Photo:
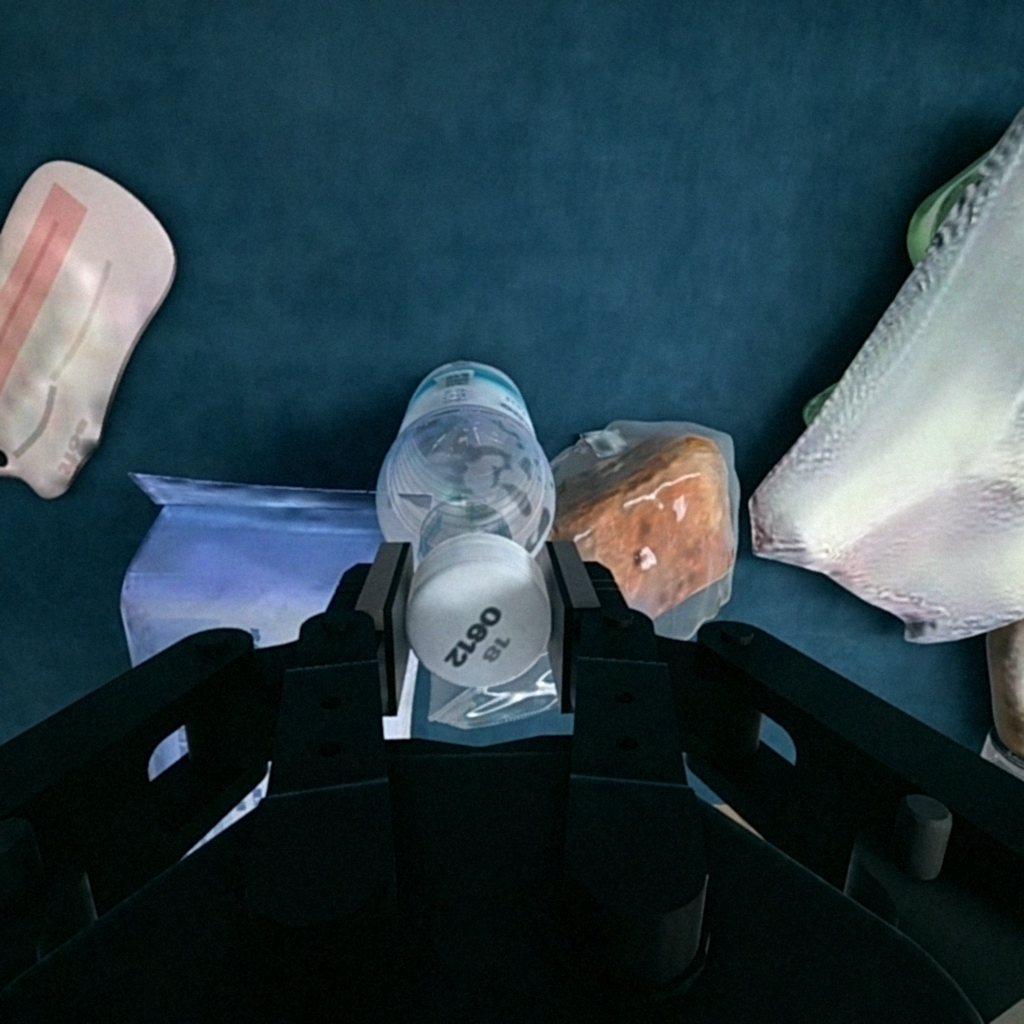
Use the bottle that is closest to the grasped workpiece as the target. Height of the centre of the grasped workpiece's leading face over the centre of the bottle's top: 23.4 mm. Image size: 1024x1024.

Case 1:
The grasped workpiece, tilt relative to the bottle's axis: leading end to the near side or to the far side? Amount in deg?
Far side, 0.7 degrees

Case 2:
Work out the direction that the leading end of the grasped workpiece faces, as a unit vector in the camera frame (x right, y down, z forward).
[-0.05, -0.36, 0.93]

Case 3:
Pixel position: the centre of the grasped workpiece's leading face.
(478, 592)

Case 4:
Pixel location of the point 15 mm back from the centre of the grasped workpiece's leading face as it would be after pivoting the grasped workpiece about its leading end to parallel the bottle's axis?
(479, 626)

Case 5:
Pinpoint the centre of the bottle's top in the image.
(465, 563)

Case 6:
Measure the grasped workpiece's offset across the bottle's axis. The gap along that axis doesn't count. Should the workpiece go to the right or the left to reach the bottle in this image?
The left

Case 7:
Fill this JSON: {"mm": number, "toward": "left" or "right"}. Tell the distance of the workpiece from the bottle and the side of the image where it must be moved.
{"mm": 3, "toward": "left"}

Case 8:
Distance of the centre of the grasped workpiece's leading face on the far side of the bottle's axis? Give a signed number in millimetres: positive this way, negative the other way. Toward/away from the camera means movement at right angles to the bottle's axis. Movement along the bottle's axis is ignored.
-4

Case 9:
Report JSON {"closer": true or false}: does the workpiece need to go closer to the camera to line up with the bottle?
{"closer": false}

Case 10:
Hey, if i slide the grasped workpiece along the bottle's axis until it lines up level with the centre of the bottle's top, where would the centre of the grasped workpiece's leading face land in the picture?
(477, 549)

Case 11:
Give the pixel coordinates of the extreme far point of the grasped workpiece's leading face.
(478, 649)

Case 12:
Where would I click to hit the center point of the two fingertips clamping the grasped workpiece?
(478, 592)

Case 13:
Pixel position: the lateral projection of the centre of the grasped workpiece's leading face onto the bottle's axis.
(464, 608)
